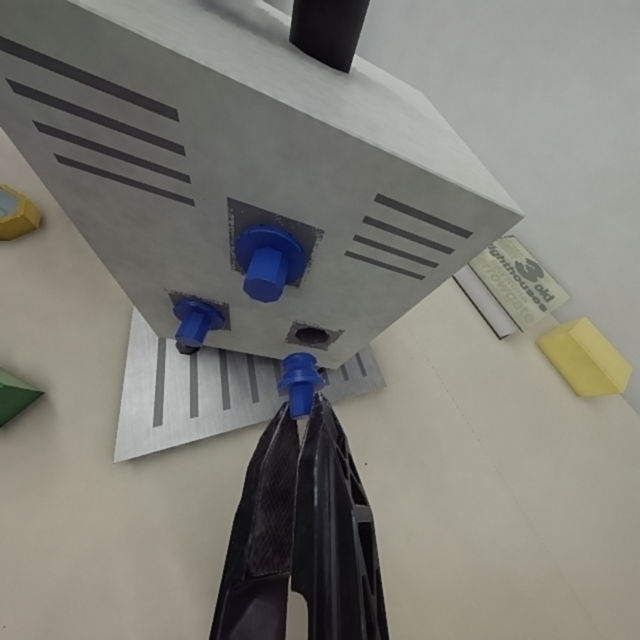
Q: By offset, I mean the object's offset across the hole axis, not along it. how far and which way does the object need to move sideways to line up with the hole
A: 5.5 mm right
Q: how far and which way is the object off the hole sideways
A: 5.5 mm left
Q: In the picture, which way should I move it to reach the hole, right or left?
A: right
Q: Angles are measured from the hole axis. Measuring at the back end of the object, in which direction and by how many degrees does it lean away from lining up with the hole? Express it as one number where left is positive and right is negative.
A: -11.2°
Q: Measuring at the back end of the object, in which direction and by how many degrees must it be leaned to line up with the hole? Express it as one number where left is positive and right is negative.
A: +11.2°
